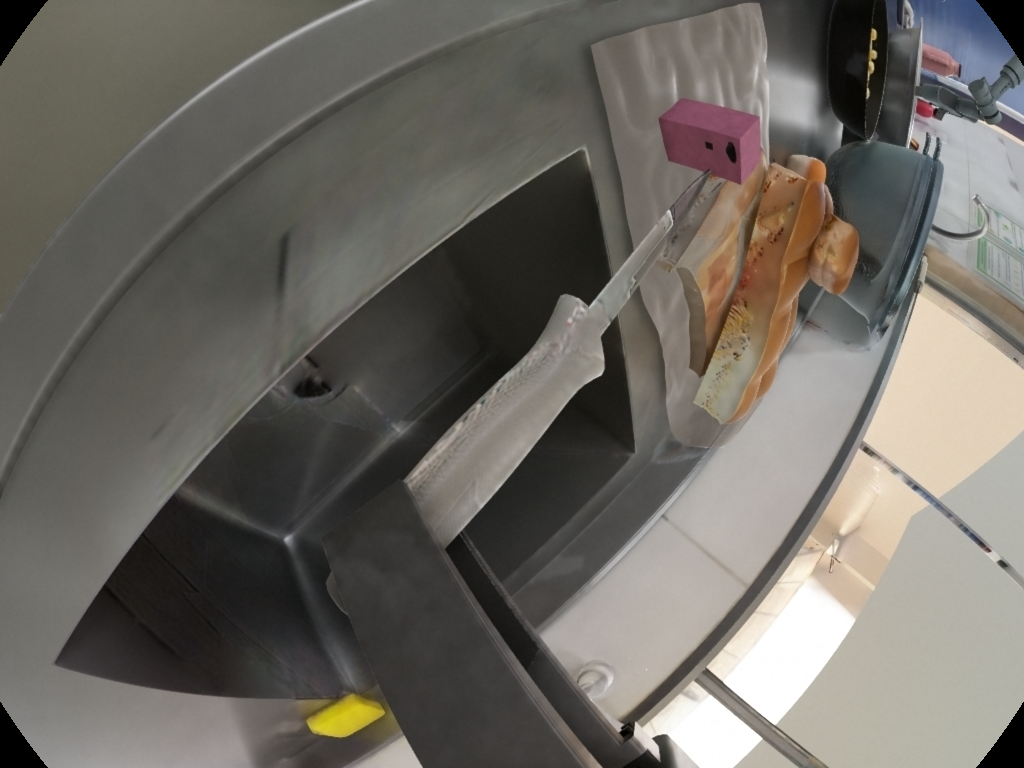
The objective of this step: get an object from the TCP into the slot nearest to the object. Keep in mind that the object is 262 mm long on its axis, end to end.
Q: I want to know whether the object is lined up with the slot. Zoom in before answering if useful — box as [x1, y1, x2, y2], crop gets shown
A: [650, 110, 760, 220]
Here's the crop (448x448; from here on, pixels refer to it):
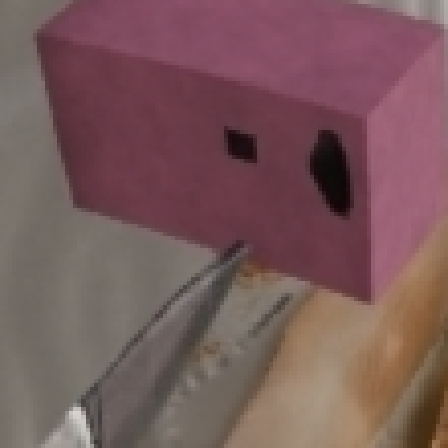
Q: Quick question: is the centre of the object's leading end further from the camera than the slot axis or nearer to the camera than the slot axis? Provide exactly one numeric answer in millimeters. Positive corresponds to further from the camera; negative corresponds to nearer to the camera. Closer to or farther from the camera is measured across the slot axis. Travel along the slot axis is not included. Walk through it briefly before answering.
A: Leading end at (244, 248), slot at (329, 172)
Gap along the axis ≈ 30.0 mm
Pushed straight in, it lands at (333, 149)
Its miss has a component of 19.8 px nearer to the camera
Scale that way ≈ 4.55 px/mm
Offset = 19.8 / 4.55 = 4.4 mm
Answer: -4.4
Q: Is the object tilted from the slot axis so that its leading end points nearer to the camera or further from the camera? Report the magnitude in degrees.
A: Further, 15°
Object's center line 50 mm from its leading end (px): (111, 408)
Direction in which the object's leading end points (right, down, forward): [0.62, -0.71, 0.32]
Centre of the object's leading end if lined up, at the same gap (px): (240, 272)
